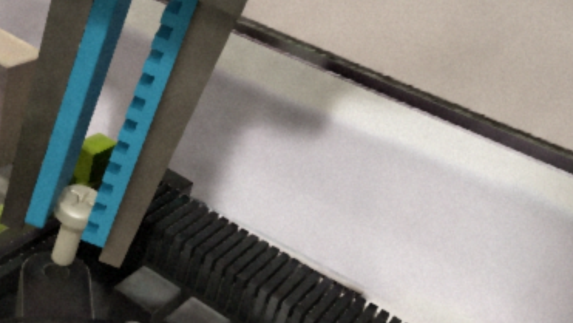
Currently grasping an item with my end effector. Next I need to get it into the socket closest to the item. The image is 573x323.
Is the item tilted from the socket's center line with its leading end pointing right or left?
Left
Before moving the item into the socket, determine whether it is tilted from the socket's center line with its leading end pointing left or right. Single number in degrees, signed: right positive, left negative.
-5
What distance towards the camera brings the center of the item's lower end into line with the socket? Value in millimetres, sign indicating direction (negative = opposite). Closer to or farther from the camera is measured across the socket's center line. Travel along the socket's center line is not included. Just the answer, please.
+2
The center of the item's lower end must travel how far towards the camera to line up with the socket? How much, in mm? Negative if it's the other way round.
+2
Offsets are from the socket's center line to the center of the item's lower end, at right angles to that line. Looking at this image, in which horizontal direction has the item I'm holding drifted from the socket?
To the right.
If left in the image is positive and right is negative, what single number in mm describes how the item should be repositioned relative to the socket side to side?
+1 mm
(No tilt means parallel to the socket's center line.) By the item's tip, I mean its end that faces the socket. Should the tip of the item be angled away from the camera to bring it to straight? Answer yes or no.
no
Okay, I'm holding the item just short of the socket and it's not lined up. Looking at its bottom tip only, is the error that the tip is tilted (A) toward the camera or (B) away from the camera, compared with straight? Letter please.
B
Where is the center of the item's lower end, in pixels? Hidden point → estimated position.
(62, 258)
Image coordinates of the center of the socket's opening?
(56, 271)
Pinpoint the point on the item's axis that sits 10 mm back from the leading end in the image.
(74, 220)
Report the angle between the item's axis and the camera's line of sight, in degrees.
42
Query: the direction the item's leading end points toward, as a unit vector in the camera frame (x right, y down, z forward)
[-0.35, 0.76, 0.55]
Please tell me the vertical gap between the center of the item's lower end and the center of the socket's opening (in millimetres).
1
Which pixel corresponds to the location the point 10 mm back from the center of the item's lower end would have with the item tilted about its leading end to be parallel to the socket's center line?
(70, 213)
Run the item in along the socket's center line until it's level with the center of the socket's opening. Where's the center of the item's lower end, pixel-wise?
(61, 264)
